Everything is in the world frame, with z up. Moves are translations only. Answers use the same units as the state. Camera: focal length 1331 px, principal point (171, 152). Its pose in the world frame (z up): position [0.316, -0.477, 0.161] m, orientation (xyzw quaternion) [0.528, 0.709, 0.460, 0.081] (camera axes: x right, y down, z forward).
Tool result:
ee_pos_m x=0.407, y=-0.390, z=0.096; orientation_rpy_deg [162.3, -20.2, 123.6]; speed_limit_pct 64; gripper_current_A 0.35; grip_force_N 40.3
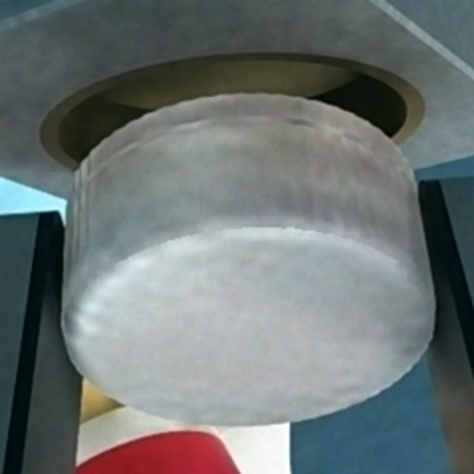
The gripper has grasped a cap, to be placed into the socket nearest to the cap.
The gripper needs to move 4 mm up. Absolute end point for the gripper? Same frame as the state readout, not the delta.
x=0.407, y=-0.390, z=0.100
